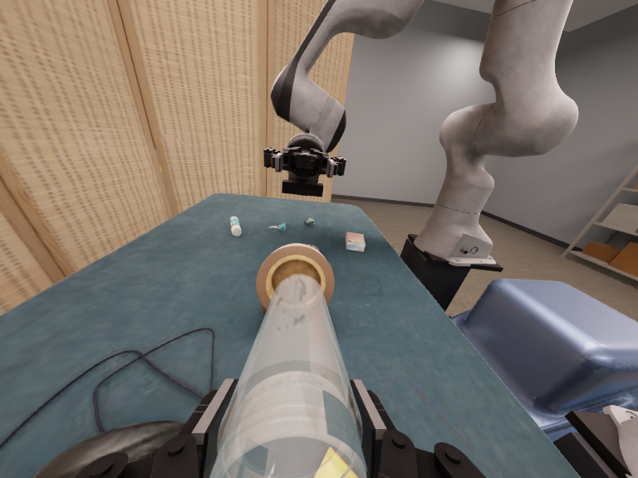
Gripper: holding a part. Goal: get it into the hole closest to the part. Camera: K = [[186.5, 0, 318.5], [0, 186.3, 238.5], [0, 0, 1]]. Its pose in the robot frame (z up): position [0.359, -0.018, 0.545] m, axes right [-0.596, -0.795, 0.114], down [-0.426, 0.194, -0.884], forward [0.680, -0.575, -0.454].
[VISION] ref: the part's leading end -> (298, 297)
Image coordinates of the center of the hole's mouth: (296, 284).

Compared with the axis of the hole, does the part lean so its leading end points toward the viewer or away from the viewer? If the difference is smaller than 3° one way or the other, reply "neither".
neither

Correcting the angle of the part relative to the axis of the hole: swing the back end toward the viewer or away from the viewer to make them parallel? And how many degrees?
1° toward

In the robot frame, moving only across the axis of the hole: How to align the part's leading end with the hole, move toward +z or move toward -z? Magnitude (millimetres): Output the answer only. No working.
15.1 mm +z

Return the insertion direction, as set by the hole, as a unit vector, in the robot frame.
[0.76, -0.51, -0.40]

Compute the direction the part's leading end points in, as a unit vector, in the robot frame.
[0.76, -0.52, -0.38]

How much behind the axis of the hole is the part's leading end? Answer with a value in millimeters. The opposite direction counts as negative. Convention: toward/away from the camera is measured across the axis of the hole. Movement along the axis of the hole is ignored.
+16.6

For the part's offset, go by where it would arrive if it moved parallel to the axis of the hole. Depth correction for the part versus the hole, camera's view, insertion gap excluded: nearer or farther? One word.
nearer
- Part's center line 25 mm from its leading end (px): (298, 305)
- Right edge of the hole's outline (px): (321, 285)
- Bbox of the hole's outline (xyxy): [270, 259, 321, 308]
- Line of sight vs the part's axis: 22°
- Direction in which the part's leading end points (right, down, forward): [-0.09, -0.09, 0.99]

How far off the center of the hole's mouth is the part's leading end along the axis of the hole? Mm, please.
Can't tell exactly at this size: roughly 0 to 7 mm. A closer look would help.
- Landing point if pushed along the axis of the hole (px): (298, 296)
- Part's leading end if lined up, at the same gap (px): (295, 285)
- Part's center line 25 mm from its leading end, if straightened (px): (298, 304)
